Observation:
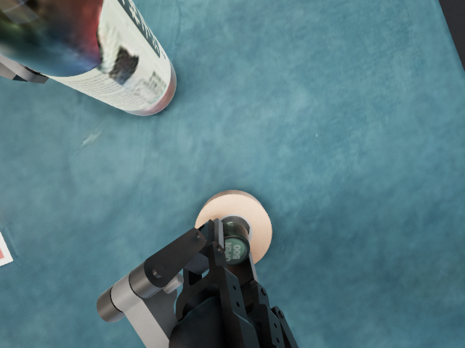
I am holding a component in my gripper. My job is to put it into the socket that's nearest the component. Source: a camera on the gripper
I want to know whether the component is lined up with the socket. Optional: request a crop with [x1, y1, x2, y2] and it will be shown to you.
[190, 190, 290, 290]
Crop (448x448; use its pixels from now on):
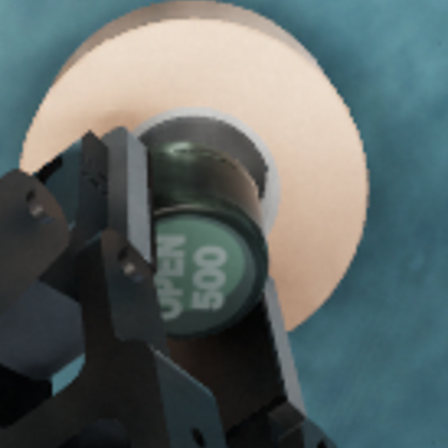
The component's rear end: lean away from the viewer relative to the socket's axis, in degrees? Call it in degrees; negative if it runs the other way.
16
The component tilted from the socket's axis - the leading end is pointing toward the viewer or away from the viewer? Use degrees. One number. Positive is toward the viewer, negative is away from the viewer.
16
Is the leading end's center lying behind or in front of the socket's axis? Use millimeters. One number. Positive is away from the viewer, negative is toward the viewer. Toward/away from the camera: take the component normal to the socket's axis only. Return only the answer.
-2
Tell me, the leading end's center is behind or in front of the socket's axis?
in front
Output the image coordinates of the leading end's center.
[179, 210]
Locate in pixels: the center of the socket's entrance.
[193, 192]
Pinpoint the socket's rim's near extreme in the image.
[191, 115]
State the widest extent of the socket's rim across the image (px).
157 px
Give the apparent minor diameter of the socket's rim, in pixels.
152 px
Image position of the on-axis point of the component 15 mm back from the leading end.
[183, 261]
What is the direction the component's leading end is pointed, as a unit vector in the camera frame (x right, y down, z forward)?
[-0.06, -0.33, 0.94]
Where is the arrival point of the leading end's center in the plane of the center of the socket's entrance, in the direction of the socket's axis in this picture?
[179, 183]
